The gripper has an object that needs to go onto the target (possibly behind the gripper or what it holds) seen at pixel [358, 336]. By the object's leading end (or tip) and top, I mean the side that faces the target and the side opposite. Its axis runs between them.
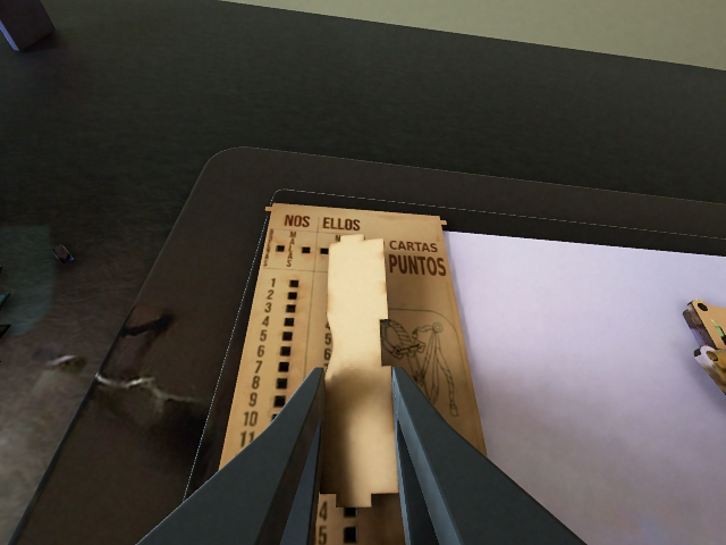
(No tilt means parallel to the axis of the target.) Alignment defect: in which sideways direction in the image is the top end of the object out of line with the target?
Left
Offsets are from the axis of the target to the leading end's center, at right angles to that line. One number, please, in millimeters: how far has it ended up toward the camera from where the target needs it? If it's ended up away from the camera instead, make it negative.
+8.9 mm
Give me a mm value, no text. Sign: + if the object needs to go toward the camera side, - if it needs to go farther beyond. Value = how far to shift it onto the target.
-8.9
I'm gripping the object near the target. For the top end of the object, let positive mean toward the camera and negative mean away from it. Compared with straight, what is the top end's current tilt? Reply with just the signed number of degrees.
8
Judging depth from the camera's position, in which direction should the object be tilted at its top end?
Away from the camera's position
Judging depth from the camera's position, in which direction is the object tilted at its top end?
Toward the camera's position
